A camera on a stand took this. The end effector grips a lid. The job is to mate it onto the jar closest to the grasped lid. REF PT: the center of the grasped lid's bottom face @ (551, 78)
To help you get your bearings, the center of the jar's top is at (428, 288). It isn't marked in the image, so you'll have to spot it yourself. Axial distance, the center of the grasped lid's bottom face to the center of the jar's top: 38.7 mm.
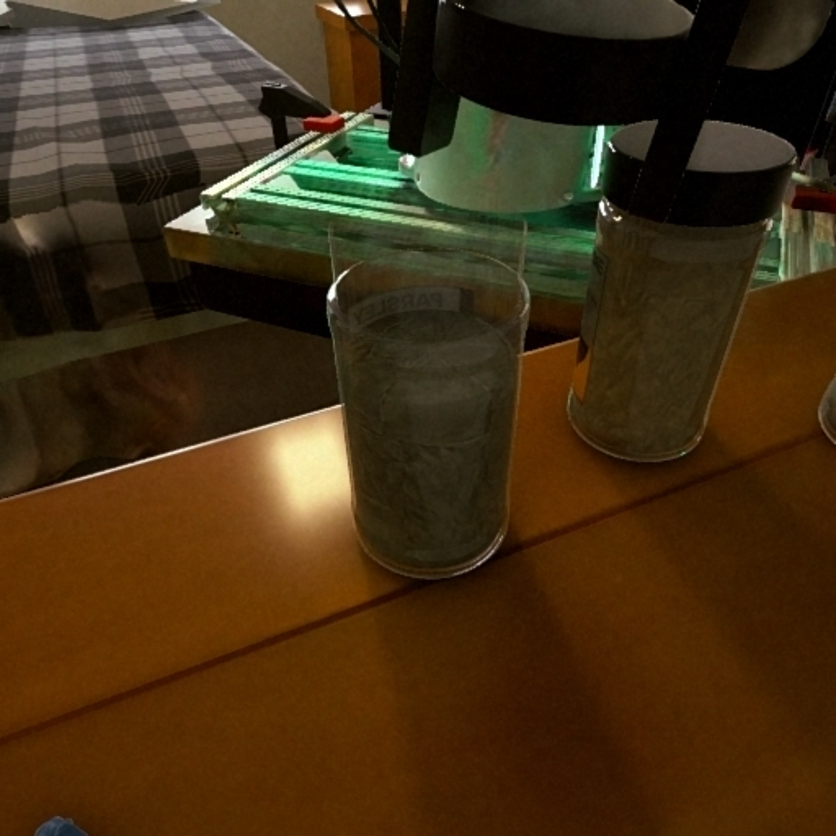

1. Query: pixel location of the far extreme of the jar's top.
(435, 244)

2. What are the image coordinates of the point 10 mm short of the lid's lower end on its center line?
(564, 17)

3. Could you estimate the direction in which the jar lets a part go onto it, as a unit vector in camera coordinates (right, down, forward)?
[0.02, 0.77, 0.63]

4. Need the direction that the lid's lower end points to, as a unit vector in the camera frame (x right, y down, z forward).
[-0.08, 0.70, 0.71]

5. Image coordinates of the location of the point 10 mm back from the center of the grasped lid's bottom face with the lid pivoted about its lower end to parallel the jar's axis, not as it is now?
(557, 16)

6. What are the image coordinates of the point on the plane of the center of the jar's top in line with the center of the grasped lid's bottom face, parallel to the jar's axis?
(532, 269)

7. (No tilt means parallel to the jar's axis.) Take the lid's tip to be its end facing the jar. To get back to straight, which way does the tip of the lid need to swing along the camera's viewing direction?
Toward the camera

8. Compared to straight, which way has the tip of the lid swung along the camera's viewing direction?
Away from the camera

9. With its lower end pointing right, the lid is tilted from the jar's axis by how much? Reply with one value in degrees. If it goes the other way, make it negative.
-6

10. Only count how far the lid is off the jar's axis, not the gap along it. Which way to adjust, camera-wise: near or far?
Near.
